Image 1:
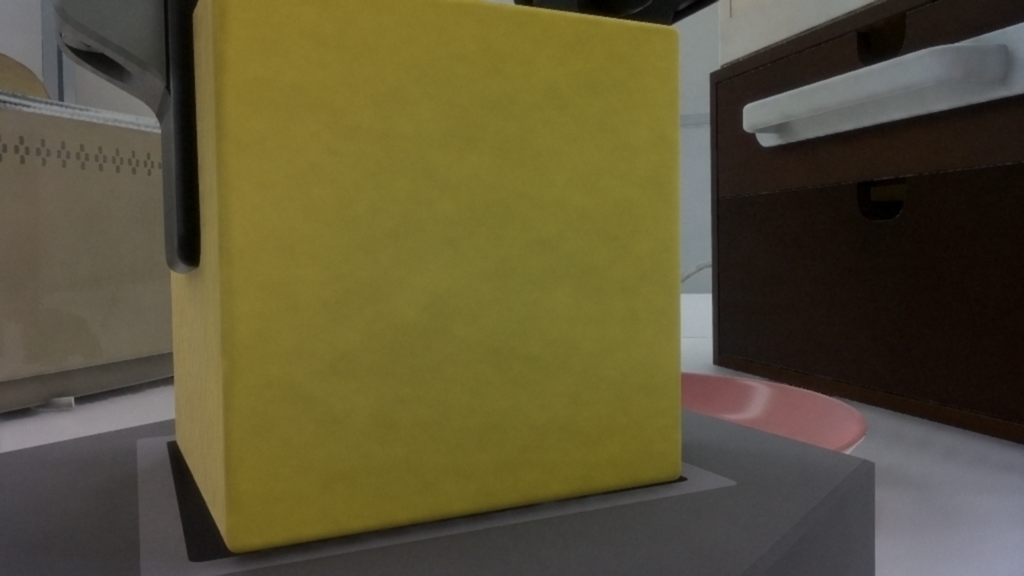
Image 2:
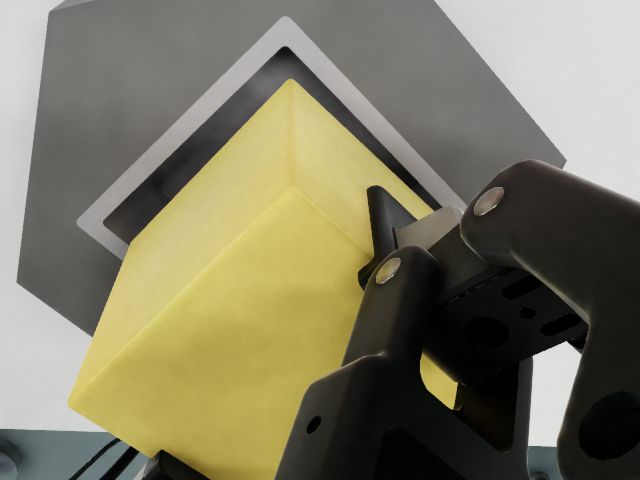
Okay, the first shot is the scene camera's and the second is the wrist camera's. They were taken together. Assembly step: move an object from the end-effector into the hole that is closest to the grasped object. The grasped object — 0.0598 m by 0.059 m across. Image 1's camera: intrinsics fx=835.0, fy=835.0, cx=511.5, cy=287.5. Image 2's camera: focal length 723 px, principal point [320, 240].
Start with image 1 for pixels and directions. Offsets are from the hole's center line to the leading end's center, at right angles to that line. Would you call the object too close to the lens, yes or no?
Yes
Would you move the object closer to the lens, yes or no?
No
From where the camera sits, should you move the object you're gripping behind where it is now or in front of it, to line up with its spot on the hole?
Behind
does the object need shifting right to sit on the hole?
no
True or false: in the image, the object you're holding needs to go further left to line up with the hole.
True
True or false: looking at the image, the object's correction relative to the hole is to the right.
False
